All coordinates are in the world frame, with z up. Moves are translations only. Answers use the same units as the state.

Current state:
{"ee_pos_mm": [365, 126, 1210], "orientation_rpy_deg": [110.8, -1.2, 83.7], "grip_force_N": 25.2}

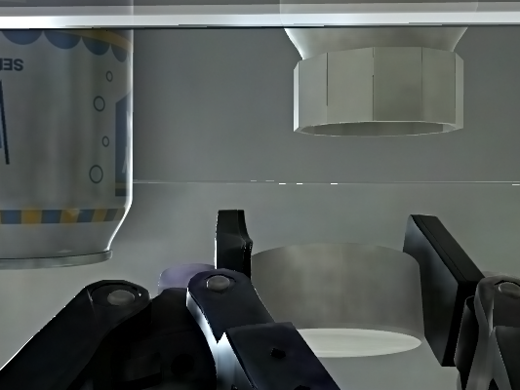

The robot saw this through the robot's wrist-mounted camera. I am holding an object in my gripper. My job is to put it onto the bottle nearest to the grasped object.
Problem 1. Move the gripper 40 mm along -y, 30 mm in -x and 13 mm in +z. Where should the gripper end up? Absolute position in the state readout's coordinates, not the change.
[335, 86, 1223]
